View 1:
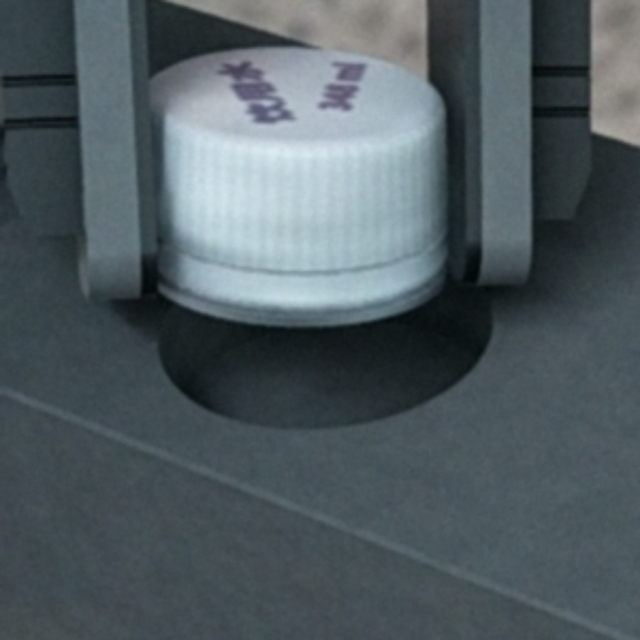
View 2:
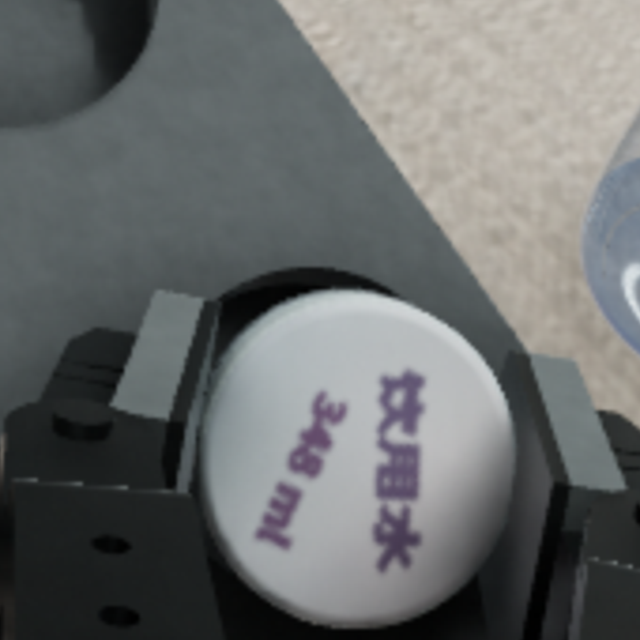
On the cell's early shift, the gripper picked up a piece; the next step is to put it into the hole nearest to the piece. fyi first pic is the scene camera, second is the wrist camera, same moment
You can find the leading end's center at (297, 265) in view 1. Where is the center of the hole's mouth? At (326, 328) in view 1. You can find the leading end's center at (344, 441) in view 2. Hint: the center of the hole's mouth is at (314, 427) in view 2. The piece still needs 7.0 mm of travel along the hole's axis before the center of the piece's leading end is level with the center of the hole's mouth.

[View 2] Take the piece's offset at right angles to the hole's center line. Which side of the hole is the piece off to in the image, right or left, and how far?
Right, 1.8 mm
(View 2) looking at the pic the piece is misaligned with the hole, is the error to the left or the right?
to the right
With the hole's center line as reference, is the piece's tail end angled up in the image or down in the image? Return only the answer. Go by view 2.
Down
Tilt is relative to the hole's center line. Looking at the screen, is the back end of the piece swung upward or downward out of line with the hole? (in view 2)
downward
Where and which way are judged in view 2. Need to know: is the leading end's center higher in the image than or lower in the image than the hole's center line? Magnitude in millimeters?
2.0 mm lower
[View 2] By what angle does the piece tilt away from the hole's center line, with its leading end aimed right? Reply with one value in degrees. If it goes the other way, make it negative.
+9
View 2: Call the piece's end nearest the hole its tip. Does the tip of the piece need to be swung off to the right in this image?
No.
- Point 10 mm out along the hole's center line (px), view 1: (316, 247)
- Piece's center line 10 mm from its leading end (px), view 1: (298, 174)
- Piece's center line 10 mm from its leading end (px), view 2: (349, 448)
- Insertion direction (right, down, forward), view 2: [-0.24, 0.32, 0.92]
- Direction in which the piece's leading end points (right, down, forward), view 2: [-0.07, 0.18, 0.98]
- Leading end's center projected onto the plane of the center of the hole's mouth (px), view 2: (330, 447)
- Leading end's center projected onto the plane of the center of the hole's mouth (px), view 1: (304, 321)
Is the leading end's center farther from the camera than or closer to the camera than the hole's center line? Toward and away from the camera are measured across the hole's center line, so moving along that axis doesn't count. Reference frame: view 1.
Farther
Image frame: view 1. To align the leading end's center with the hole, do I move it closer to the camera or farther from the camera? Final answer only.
Closer
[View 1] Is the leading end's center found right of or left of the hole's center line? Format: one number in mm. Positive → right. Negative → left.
-2.2
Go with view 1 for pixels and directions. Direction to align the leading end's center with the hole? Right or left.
Right
